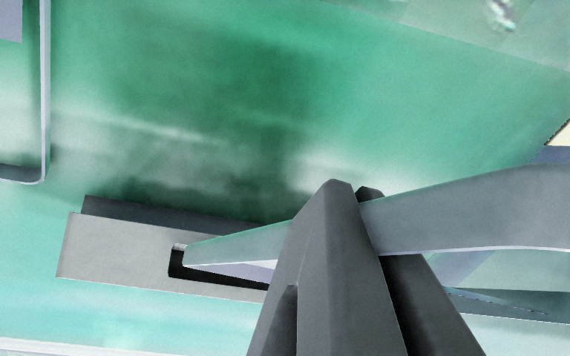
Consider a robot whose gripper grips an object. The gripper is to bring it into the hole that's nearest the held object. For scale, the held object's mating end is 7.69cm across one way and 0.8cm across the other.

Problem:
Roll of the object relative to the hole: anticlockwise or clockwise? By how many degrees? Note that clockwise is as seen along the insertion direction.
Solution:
3° clockwise
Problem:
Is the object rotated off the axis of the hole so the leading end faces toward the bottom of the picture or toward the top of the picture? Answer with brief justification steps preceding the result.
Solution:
Leading end at (280, 275)
50 mm back along its center line: (339, 279)
If it were straight, that would be at (328, 273)
The difference has a component of 6.5 px toward the bottom of the picture
At about 3.53 px/mm, that's 6.5 / 3.53 = 1.8 mm
Its back end leans asin(1.8 / 50) = 2° that way, so its leading end points toward the top of the picture
So: Up
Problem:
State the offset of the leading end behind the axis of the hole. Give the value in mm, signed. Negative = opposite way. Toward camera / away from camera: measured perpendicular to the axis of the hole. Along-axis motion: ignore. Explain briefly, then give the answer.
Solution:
Leading end at (280, 275), hole at (277, 275)
Gap along the axis ≈ 4.0 mm
Pushed straight in, it lands at (277, 275)
Its miss has a component of 0.2 px toward the viewer
Scale that way ≈ 2.55 px/mm
Offset = 0.2 / 2.55 = 0.1 mm
So: -0.1
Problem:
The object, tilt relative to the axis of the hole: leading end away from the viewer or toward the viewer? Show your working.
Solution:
If it were straight, the object would be seen about 16° from end-on
It's seen about 20° from end-on
Its back end leans 20 - 16 = 4° away from the viewer, so its leading end points toward the viewer
So: Toward
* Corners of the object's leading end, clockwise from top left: (192, 246), (363, 282), (360, 301), (187, 267)
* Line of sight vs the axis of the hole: 16°
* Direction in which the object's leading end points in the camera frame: [-0.35, 0.14, 0.93]
